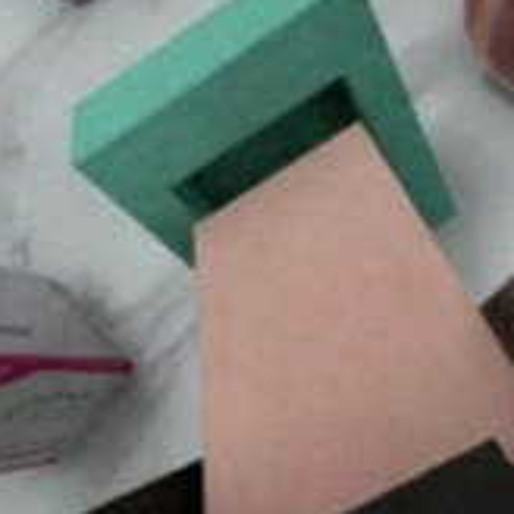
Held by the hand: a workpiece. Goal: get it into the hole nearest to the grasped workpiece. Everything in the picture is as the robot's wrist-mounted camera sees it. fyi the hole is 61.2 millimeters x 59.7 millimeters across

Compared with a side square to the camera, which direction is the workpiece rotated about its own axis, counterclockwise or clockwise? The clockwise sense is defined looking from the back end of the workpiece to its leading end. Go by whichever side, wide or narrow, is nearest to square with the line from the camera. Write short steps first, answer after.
Across its leading end, its midline runs from (248, 278) to (400, 185)
Square to the camera, that would run from (237, 264) to (407, 203)
So it's rolled about 15° counterclockwise
=> Counterclockwise
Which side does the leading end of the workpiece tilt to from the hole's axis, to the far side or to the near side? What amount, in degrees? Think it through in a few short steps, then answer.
If it were straight, the workpiece would be seen about 44° from end-on
It's seen about 39° from end-on
Its back end leans 44 - 39 = 5° to the near side, so its leading end points to the far side
=> Far side, 5°
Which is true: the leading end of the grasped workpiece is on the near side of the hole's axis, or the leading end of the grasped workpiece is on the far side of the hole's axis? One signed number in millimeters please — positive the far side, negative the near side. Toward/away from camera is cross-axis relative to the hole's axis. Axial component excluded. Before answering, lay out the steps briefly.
Leading end at (322, 233), hole at (304, 196)
Gap along the axis ≈ 7.3 mm
Pushed straight in, it lands at (315, 220)
Its miss has a component of 26.5 px to the far side
Scale that way ≈ 2.27 px/mm
Offset = 26.5 / 2.27 = 11.7 mm
=> 11.7
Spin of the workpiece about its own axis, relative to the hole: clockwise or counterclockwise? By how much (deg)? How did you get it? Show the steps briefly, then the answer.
Across its leading end, its midline runs from (248, 278) to (400, 185)
Matched to the hole, that would run from (246, 276) to (401, 188)
So it's rolled about 2° counterclockwise
=> Counterclockwise, 2°
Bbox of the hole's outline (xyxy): [167, 71, 412, 291]
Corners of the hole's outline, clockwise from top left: (167, 188), (345, 71), (412, 202), (272, 291)
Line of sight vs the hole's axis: 39°
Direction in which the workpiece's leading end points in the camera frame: [-0.24, -0.61, 0.76]
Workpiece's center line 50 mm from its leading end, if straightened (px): (383, 349)
